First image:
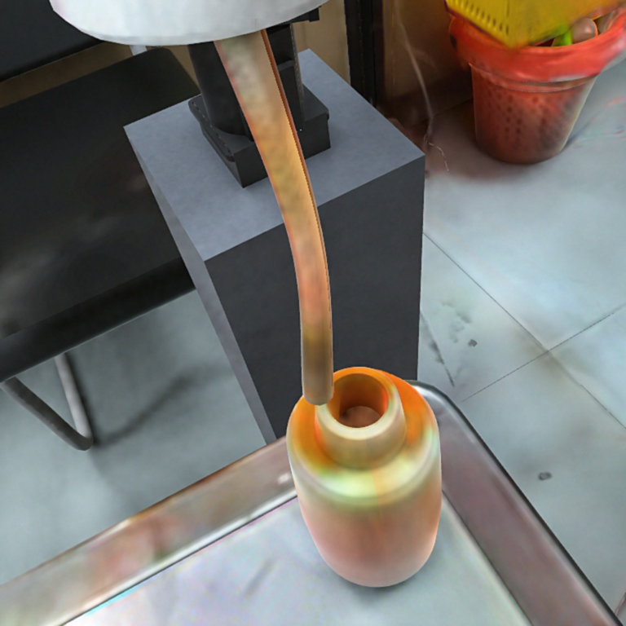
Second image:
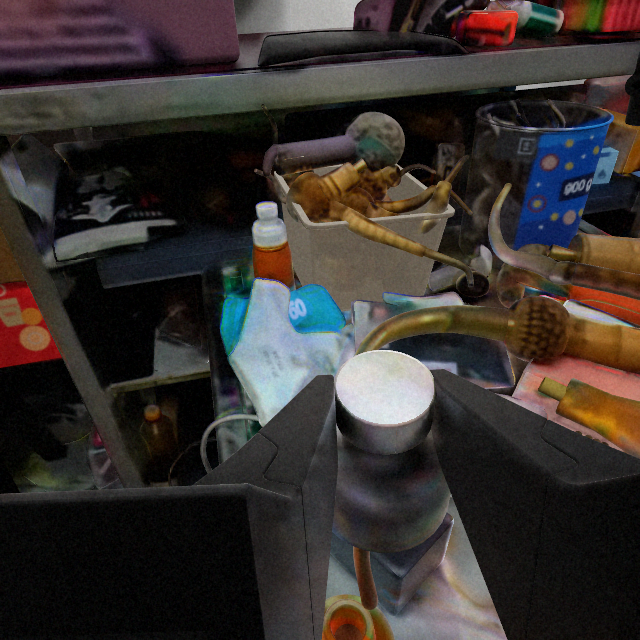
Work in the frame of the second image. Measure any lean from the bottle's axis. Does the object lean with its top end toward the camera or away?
toward
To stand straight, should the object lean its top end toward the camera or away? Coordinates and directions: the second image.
away
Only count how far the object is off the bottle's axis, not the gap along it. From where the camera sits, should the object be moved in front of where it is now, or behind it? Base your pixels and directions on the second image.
in front
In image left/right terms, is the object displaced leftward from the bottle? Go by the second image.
No
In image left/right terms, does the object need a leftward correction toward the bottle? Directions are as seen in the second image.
Yes
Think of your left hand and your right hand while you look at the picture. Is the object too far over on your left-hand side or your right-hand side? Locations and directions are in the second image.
It's too far over on the right-hand side.
